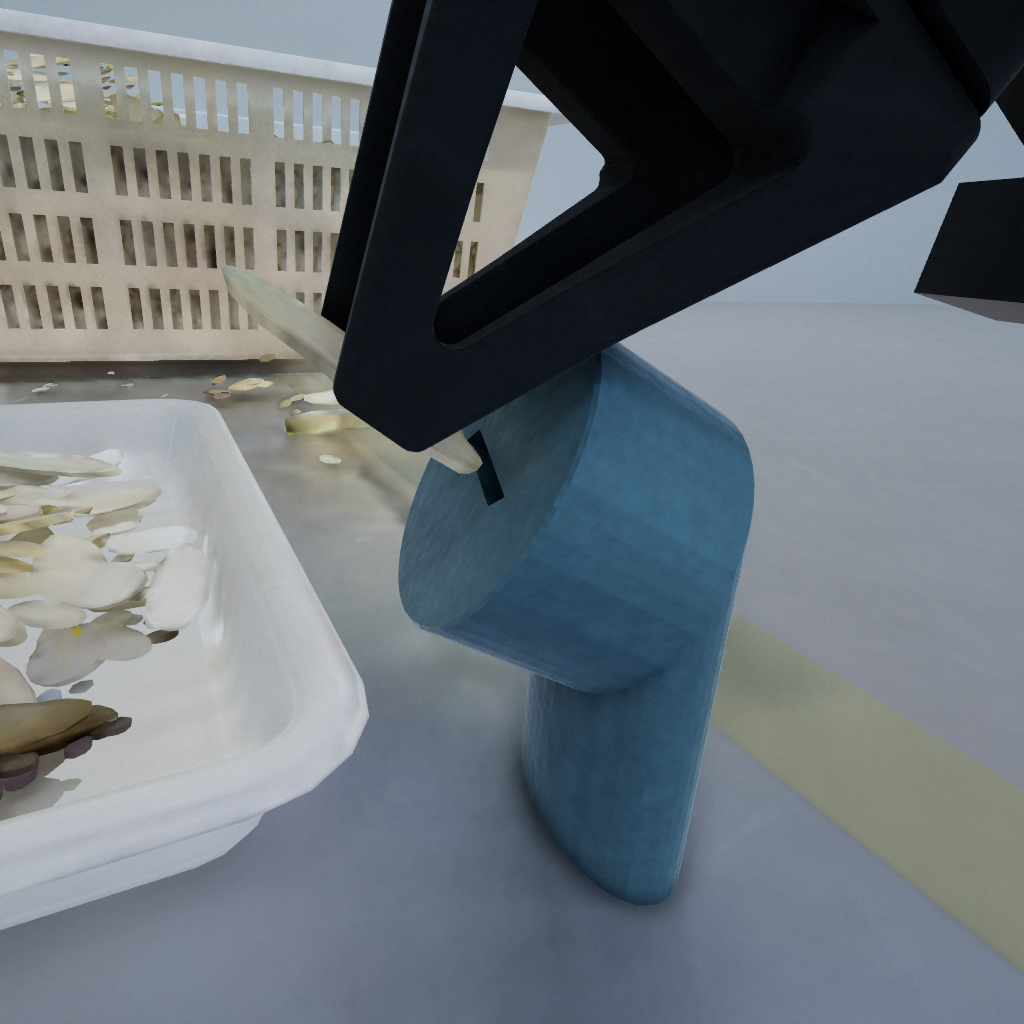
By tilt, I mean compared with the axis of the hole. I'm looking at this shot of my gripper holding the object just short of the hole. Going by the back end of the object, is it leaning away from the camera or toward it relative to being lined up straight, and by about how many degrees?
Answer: Toward the camera, 5°
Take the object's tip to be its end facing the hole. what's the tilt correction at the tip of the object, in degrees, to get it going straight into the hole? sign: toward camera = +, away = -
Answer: +5°
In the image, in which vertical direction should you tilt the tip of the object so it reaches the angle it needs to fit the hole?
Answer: Up
